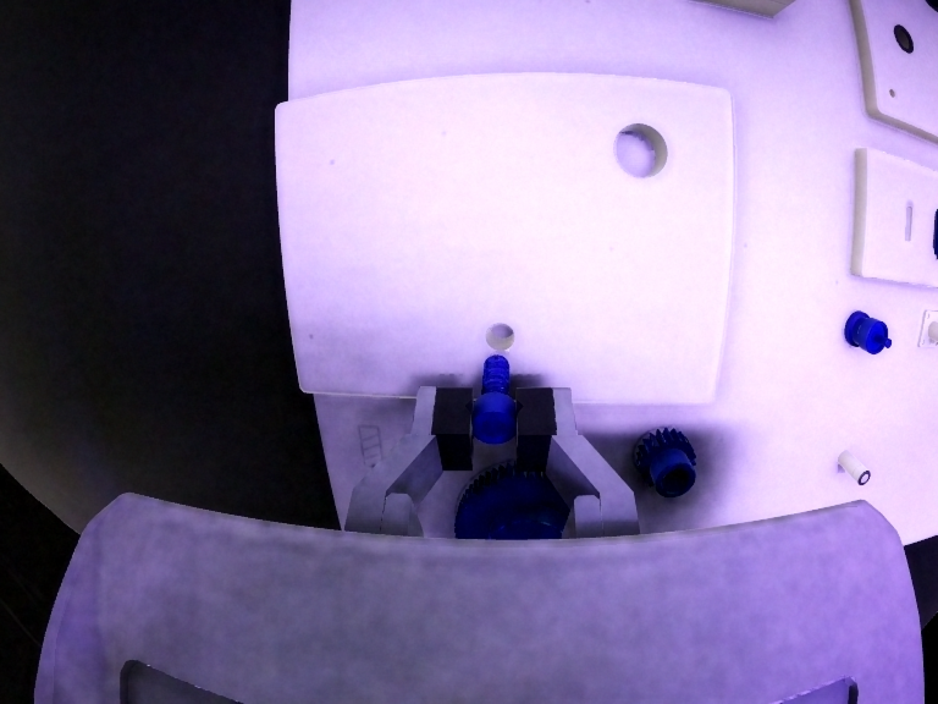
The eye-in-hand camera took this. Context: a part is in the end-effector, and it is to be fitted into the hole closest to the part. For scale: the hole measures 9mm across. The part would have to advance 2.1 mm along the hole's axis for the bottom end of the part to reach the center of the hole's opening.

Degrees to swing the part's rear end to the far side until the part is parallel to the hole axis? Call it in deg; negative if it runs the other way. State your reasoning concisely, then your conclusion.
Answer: If it were straight, the part would be seen about 21° from end-on
It's seen about 37° from end-on
Its rear end leans 37 - 21 = 16° to the far side, so its leading end points to the near side
Final answer: -16
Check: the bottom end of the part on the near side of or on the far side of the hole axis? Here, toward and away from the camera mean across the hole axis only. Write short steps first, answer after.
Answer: Leading end at (496, 365), hole at (500, 337)
Gap along the axis ≈ 2.1 mm
Pushed straight in, it lands at (497, 363)
Its miss has a component of 25.8 px to the far side
Scale that way ≈ 2.95 px/mm
Offset = 25.8 / 2.95 = 8.7 mm
Final answer: Far side
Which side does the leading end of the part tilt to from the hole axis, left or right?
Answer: Left
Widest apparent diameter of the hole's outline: 28 px
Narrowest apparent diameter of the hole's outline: 27 px
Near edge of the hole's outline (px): (503, 323)
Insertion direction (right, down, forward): [0.13, -0.32, 0.94]
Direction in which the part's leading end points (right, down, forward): [0.07, -0.58, 0.81]
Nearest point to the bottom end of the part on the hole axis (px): (499, 339)
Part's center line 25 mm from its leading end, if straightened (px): (489, 397)
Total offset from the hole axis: 8.8 mm
